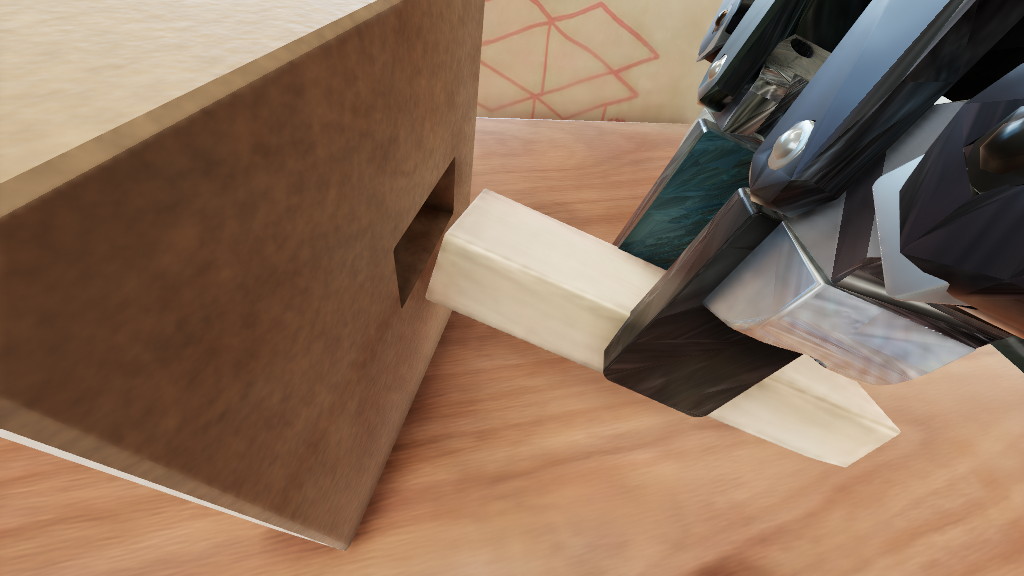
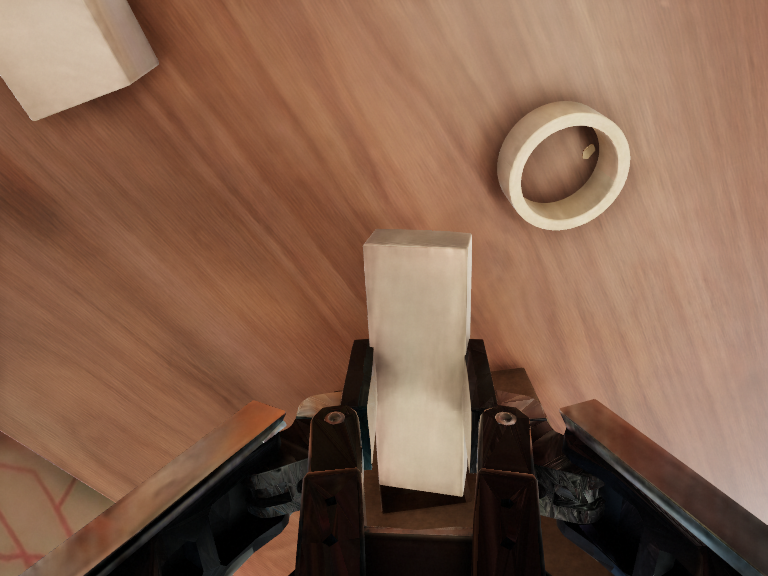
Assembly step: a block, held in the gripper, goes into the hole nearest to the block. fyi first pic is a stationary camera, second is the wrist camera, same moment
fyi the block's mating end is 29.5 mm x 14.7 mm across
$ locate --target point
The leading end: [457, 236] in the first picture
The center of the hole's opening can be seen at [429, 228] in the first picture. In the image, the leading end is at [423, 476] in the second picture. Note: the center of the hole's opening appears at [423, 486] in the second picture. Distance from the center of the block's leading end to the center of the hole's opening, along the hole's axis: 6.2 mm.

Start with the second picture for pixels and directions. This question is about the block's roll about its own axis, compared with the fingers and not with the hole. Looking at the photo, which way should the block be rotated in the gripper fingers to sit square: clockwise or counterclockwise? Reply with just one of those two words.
counterclockwise

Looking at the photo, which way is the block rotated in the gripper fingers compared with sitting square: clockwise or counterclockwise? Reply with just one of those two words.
clockwise

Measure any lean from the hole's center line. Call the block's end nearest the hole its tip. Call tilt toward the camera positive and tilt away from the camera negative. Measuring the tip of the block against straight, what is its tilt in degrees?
+9°

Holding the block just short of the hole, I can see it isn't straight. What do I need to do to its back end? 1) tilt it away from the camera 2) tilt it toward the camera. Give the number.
2

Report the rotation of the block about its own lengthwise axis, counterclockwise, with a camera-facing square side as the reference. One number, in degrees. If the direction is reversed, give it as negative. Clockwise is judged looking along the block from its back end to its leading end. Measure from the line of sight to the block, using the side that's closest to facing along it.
-11

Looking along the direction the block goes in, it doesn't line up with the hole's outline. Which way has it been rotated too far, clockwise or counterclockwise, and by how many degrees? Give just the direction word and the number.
clockwise 18

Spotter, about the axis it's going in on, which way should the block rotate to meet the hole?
Counterclockwise

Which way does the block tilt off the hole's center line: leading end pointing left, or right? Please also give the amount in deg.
Left, 1 degree
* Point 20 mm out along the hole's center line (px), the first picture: [519, 253]
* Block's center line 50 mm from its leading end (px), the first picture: [667, 326]
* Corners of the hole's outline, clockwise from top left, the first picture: [455, 155], [453, 215], [401, 309], [392, 250]
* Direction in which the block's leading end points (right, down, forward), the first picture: [-0.92, -0.39, -0.06]
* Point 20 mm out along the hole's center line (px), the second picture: [421, 450]
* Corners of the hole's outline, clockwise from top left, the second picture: [377, 472], [461, 461], [472, 501], [381, 513]
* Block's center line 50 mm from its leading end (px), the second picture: [419, 356]
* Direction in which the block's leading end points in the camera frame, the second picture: [0.06, 0.91, 0.42]
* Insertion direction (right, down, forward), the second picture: [0.08, 0.83, 0.55]
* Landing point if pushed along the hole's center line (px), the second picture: [424, 487]
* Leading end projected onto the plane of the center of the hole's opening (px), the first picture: [429, 229]
